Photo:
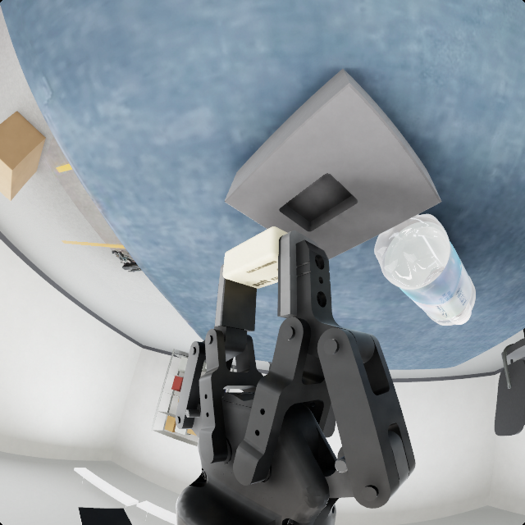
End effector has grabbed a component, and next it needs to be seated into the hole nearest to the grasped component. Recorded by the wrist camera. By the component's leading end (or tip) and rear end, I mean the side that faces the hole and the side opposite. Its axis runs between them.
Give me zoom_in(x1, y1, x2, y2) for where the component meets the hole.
zoom_in(150, 60, 440, 350)
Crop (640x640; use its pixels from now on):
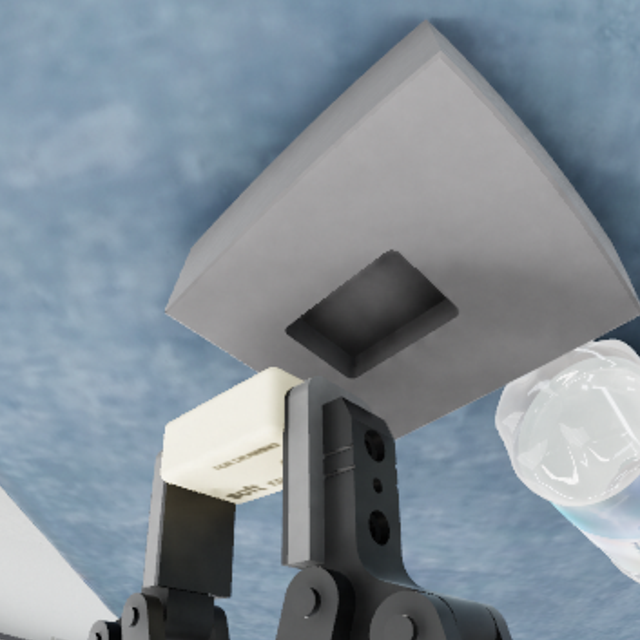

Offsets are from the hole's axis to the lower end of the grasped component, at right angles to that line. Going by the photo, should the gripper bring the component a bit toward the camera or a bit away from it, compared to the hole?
A bit toward the camera, 5.1 mm.

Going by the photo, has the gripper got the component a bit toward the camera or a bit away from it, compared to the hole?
A bit away from the camera, 5.1 mm.

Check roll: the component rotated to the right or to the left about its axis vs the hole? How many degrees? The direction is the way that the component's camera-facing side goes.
right, 5.4 degrees

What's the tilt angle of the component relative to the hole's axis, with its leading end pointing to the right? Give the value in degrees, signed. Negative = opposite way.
-7.8

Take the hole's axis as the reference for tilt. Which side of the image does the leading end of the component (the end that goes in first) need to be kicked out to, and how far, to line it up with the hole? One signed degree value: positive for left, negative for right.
-7.8°

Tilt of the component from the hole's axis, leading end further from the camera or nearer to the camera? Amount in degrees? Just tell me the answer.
nearer, 10.6 degrees

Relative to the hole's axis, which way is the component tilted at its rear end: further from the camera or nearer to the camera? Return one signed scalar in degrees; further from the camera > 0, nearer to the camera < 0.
10.6

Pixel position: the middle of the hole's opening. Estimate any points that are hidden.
(370, 321)

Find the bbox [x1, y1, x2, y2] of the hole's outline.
[281, 247, 463, 380]

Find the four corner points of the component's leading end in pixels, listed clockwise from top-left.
(163, 422), (273, 360), (354, 404), (241, 451)

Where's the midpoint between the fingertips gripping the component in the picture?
(256, 450)

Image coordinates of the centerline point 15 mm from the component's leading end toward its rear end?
(252, 471)

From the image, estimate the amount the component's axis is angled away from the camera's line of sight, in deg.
62.8 degrees

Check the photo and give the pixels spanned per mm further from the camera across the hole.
2.8

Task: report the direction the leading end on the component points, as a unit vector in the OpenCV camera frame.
[0.04, -0.91, 0.40]

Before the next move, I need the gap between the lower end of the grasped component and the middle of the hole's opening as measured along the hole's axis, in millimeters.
32.4 mm

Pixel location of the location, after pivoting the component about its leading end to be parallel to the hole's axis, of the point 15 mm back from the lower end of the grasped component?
(243, 465)

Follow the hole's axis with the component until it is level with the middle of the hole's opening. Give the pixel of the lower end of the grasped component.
(274, 321)
